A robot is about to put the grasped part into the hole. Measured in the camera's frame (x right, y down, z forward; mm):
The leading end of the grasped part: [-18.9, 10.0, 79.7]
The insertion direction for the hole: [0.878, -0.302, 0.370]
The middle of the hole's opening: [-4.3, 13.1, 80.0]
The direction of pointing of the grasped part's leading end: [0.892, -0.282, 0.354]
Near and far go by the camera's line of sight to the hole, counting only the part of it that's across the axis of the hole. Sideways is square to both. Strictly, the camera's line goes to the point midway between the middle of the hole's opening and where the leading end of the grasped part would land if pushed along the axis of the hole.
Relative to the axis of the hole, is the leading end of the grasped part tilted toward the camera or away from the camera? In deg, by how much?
toward, 1°
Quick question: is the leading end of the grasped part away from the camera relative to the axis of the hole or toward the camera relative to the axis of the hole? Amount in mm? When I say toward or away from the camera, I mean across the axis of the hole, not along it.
away, 3.7 mm
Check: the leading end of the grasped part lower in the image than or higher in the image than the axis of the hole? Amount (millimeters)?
higher, 8.0 mm
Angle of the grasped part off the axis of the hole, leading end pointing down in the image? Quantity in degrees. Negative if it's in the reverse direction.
+1
